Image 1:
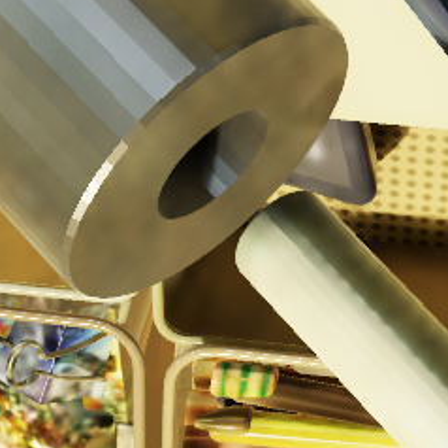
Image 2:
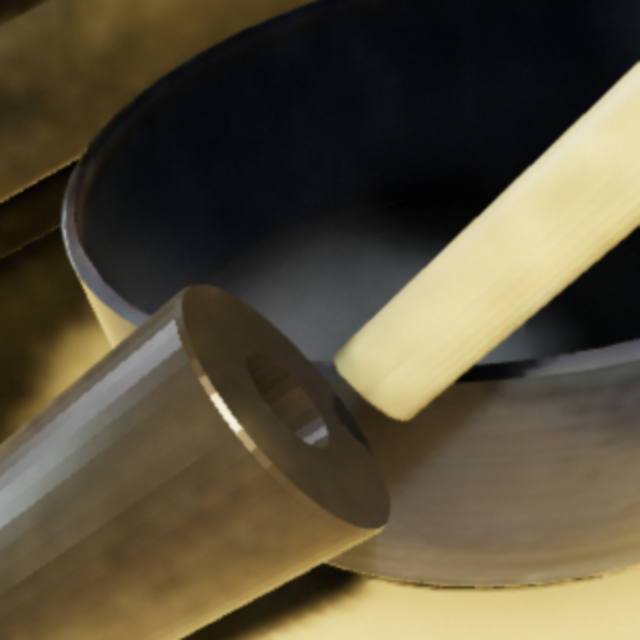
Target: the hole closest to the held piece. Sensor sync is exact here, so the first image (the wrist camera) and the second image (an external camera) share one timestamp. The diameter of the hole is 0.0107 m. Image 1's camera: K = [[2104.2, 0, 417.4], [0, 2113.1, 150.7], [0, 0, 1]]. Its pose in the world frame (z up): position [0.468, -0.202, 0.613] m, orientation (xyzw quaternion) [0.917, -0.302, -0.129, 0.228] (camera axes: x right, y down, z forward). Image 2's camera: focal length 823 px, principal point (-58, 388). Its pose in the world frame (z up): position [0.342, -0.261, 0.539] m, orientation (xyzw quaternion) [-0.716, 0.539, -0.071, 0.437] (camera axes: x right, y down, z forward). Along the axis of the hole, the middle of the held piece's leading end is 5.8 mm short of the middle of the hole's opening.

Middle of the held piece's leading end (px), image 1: (275, 229)
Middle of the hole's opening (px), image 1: (213, 165)
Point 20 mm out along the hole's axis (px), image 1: (397, 353)
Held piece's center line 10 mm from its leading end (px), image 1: (358, 317)
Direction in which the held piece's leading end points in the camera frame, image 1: [-0.63, -0.62, 0.46]
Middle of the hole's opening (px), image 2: (287, 397)
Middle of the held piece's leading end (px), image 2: (368, 389)
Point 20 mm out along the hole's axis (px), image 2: (501, 250)
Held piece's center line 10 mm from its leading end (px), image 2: (463, 303)
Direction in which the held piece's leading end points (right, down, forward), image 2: [-0.47, 0.69, 0.55]
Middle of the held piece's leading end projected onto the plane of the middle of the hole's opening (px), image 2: (312, 425)
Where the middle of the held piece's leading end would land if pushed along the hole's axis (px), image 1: (224, 177)
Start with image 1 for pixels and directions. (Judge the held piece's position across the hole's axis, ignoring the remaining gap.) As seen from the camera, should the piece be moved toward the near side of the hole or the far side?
near
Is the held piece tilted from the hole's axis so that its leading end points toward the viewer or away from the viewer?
Away
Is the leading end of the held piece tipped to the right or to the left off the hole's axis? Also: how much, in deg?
1 degree right
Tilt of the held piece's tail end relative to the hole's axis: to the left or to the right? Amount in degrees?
1 degree left
